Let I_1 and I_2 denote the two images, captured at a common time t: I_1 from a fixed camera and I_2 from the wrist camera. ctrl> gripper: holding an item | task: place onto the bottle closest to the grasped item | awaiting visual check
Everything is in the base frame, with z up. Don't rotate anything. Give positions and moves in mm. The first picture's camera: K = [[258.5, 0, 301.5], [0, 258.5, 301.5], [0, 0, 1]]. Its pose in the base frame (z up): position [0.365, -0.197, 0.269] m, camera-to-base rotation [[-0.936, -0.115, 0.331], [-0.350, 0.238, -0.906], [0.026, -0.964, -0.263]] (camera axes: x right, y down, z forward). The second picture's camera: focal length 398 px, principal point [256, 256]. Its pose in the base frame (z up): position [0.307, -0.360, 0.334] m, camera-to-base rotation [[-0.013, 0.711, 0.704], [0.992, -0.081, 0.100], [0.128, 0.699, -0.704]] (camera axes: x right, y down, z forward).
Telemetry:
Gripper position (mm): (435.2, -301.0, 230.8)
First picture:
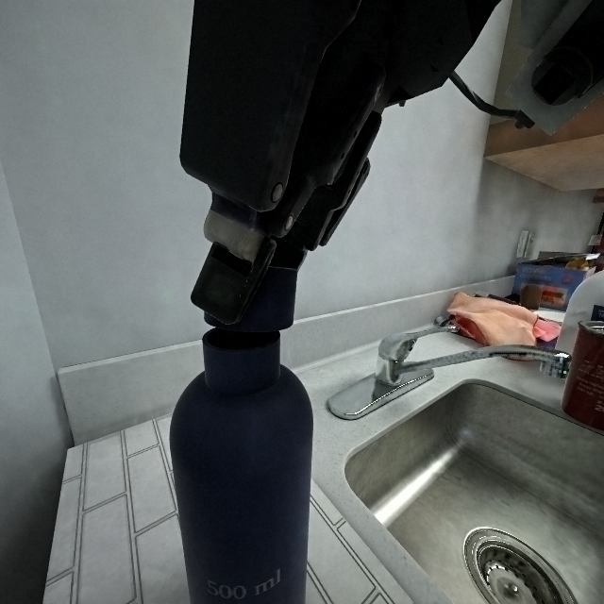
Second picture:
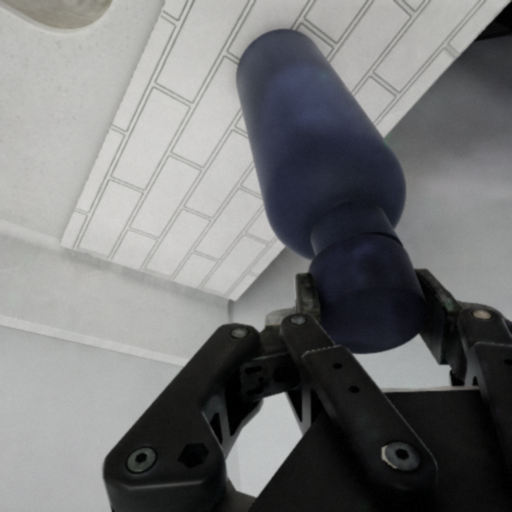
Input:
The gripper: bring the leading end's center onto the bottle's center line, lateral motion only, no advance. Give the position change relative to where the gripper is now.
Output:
(1.8, 4.4, 0.0)

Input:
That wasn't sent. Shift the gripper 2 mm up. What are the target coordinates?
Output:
(435.2, -301.0, 232.8)
